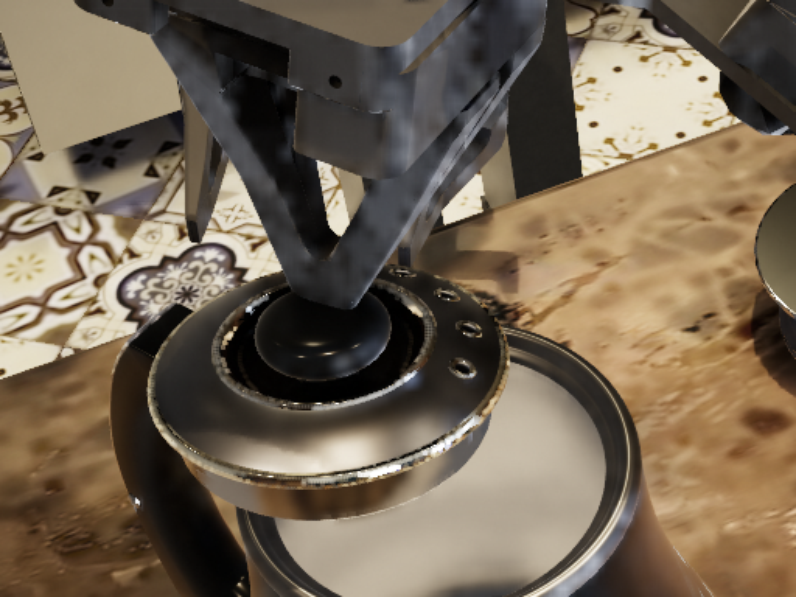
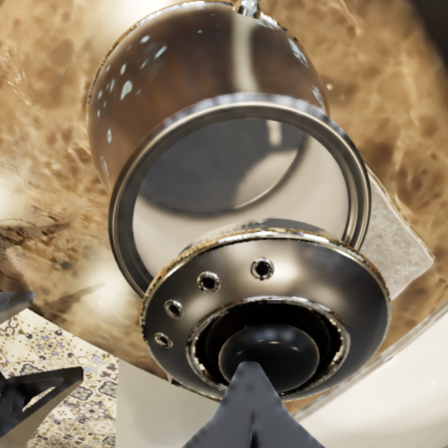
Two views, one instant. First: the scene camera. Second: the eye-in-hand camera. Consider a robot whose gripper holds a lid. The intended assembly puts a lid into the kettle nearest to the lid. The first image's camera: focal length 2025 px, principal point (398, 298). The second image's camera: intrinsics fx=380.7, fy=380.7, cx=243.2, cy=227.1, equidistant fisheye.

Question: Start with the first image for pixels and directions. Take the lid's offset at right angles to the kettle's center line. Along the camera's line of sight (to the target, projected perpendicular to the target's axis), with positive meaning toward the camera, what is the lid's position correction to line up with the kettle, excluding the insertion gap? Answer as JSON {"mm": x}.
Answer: {"mm": 8.8}
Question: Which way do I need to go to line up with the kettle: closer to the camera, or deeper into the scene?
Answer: Closer to the camera.
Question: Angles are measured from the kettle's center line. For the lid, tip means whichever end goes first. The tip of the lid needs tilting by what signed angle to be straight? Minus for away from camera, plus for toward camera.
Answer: -9°
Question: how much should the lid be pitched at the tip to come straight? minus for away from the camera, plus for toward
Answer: -9°
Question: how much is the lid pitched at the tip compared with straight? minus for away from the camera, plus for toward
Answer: +9°
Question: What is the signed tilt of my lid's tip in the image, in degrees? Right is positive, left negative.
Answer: -4°
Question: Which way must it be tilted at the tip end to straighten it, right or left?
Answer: right
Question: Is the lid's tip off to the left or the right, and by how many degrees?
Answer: The left, 4°
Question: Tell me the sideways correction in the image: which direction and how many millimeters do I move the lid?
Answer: Right, 19.5 mm
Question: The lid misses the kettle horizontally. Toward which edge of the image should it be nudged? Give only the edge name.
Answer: right
